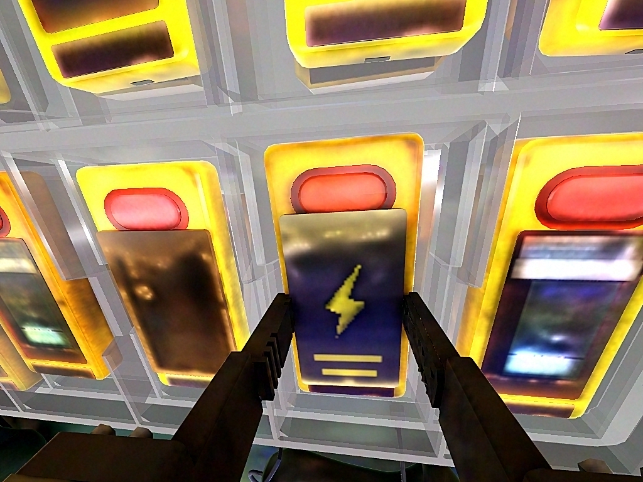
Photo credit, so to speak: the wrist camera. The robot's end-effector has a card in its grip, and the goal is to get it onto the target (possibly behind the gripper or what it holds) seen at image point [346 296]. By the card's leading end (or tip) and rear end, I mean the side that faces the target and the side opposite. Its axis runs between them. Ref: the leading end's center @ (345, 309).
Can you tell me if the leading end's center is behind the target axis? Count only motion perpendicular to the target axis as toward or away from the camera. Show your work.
Leading end at (345, 309), target at (346, 296)
Gap along the axis ≈ 2.9 mm
Pushed straight on, it lands at (345, 304)
Its miss has a component of 8.6 px away from the viewer
Scale that way ≈ 1.87 px/mm
Offset = 8.6 / 1.87 = 4.6 mm
Answer: Yes
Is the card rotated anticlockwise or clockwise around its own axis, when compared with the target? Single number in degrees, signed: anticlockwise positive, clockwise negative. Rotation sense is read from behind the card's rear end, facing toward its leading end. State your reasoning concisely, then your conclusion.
Across its leading end, its midline runs from (292, 309) to (401, 308)
Matched to the target, that would run from (292, 308) to (401, 309)
So it's rolled about 0°
Answer: 0
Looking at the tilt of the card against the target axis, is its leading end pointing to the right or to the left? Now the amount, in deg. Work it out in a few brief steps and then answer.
Leading end at (345, 309)
10 mm back along its center line: (345, 324)
If it were straight, that would be at (345, 324)
The difference has a component of 0.4 px to the right
At about 2.51 px/mm, that's 0.4 / 2.51 = 0.2 mm
Its rear end leans asin(0.2 / 10) = 1° that way, so its leading end points to the left
Answer: 1 degree left
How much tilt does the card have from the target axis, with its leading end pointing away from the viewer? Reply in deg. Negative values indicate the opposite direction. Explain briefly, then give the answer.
If it were straight, the card would be seen about 37° from end-on
It's seen about 36° from end-on
Its rear end leans 37 - 36 = 1° toward the viewer, so its leading end points away from the viewer
Answer: 1
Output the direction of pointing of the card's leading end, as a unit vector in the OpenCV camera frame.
[0.10, -0.33, 0.94]
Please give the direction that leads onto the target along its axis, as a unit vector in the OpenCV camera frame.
[0.12, -0.35, 0.93]
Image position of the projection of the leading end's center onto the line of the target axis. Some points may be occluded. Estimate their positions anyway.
(345, 300)
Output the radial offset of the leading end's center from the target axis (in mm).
4.6
